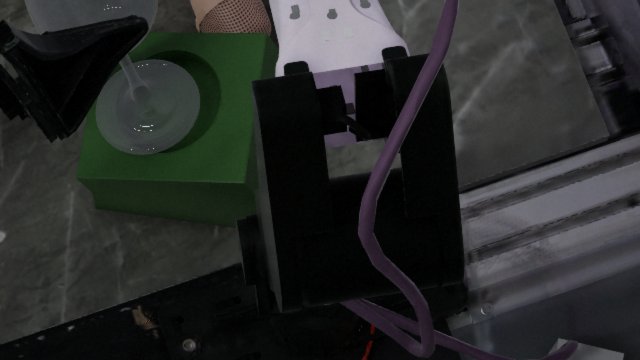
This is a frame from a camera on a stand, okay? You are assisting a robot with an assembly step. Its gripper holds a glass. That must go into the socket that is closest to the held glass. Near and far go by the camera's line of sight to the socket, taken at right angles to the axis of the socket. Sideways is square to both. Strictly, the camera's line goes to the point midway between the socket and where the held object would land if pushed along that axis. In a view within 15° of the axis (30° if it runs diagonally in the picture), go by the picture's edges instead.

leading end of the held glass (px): (148, 108)
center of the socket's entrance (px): (168, 101)
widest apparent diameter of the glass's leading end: 106 px
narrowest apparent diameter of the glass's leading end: 89 px
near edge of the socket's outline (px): (200, 137)
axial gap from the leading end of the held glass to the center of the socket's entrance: 8.2 mm
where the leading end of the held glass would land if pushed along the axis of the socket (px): (152, 113)
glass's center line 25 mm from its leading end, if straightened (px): (135, 93)
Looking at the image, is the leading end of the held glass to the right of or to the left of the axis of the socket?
left
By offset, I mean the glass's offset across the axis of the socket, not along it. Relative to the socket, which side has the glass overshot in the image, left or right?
Left
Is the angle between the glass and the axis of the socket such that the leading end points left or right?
left
